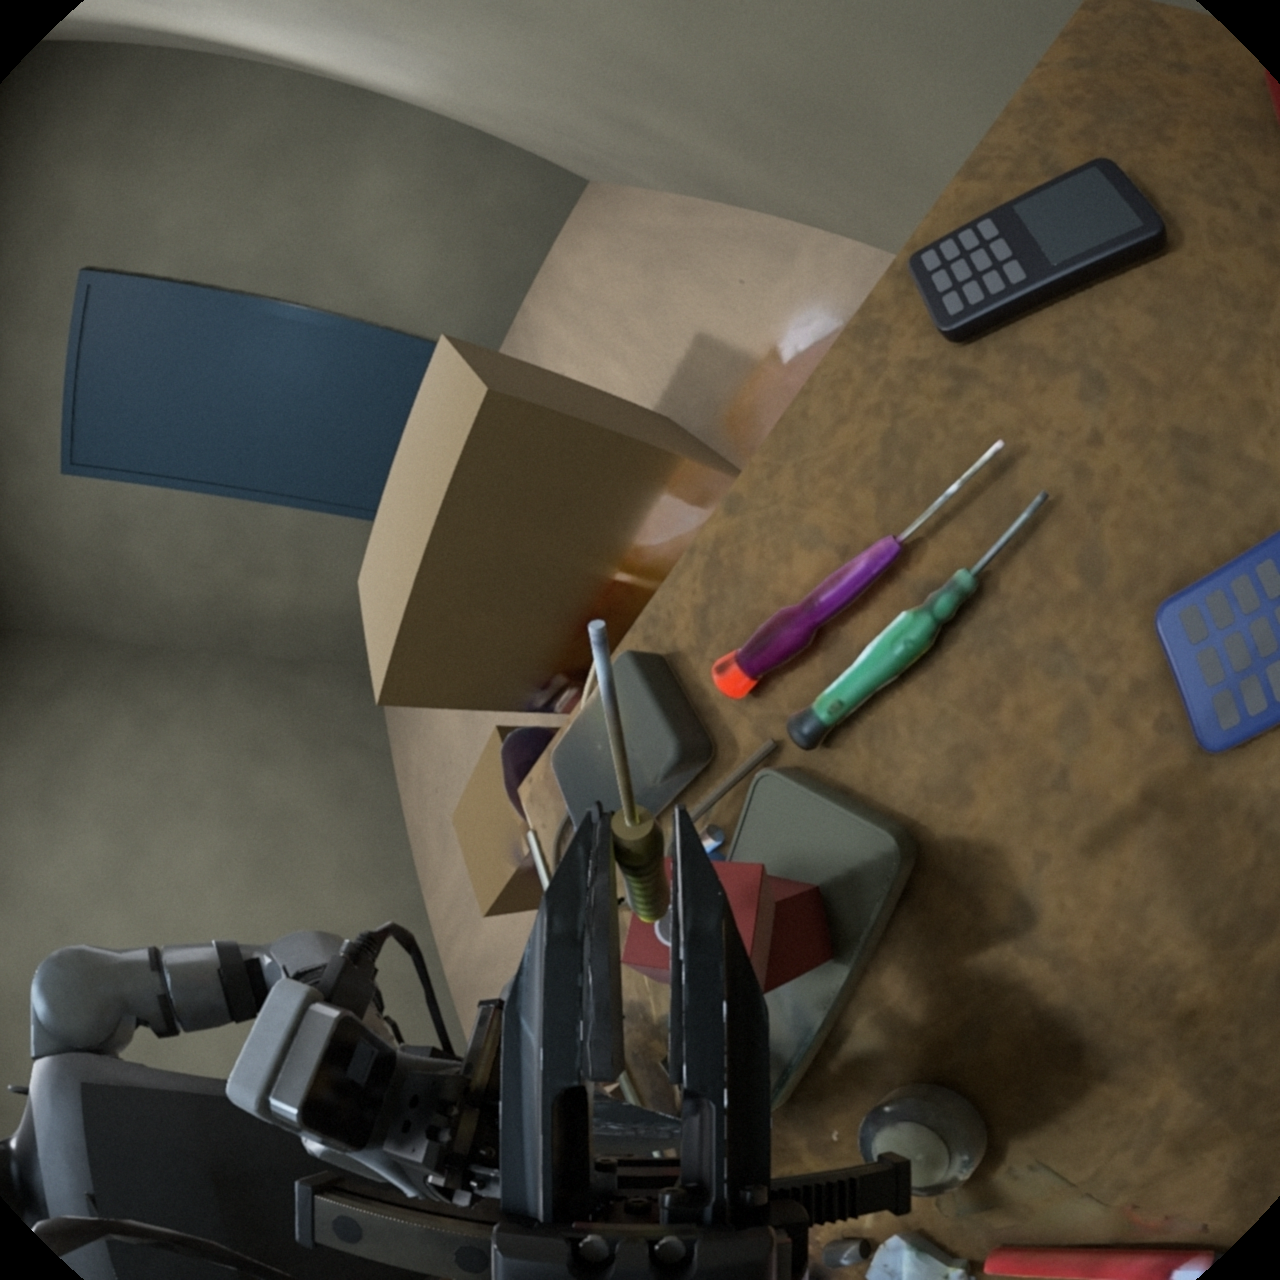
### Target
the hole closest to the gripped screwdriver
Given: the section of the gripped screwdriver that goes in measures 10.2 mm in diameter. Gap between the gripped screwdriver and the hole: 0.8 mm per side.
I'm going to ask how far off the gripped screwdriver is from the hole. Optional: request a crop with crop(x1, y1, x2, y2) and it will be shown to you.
crop(540, 850, 720, 1030)
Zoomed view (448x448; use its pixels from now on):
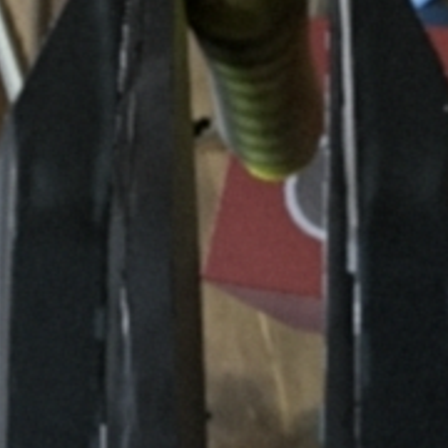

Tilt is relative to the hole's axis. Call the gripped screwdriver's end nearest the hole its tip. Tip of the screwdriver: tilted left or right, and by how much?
Left by 10°

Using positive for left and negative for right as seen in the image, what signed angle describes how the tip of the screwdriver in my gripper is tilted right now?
10°

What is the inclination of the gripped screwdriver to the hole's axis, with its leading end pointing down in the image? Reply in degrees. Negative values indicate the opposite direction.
8

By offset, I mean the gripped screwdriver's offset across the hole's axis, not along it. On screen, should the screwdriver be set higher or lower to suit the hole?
higher

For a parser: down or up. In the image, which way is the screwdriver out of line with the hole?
down
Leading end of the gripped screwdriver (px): [279, 143]
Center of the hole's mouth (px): [342, 186]
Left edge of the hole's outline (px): [293, 190]
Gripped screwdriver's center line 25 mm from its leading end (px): [251, 25]
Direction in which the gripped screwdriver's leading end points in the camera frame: [0.11, 0.77, 0.63]
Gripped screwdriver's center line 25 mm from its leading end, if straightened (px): [201, 66]
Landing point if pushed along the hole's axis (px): [349, 210]
